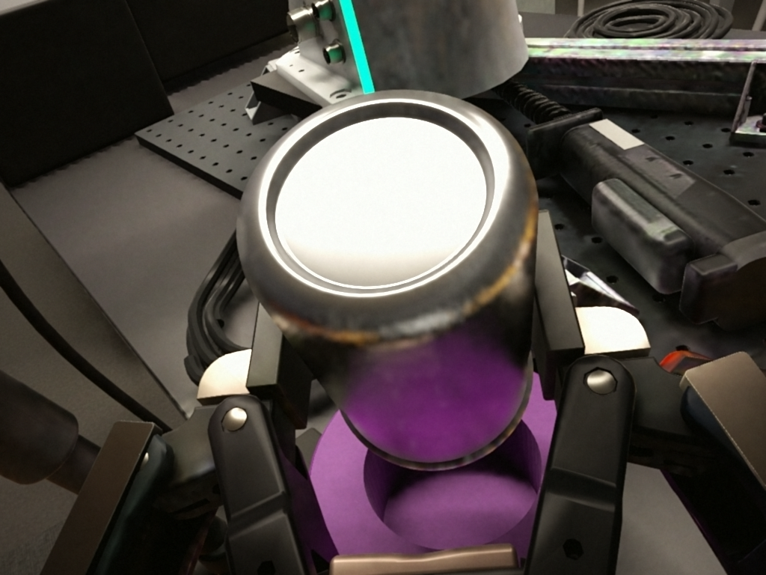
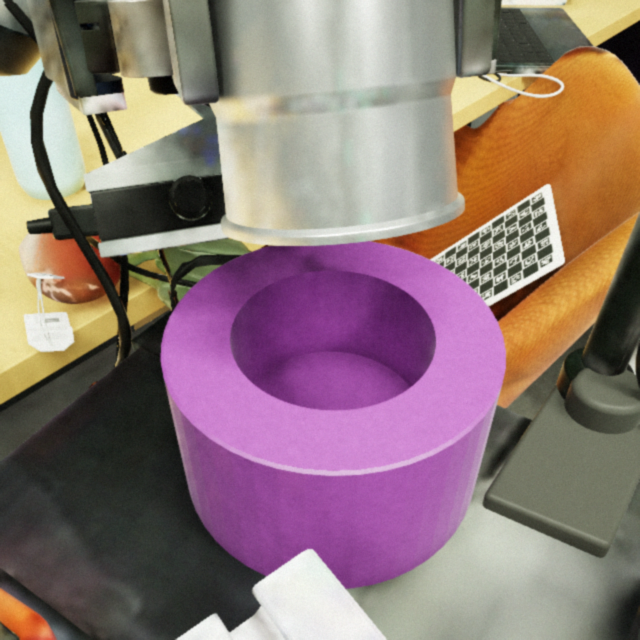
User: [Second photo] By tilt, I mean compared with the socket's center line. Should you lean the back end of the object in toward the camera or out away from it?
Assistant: toward
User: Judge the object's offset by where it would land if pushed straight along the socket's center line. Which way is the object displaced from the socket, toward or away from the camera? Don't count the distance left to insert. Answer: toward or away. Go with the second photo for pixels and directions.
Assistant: toward
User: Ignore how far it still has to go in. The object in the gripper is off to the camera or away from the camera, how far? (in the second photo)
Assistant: To the camera, 4 mm.
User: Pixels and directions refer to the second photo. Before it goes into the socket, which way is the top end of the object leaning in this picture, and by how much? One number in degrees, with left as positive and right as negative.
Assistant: 6°
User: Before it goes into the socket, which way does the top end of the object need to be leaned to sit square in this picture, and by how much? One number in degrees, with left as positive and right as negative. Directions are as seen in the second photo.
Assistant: -6°
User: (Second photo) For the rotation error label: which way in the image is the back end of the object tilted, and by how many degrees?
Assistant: Left, 6°
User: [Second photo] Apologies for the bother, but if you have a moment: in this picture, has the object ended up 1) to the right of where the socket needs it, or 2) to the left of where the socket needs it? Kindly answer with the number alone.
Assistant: 1
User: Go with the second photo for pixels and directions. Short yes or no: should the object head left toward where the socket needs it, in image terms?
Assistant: Yes
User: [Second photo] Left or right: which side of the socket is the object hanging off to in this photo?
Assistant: right
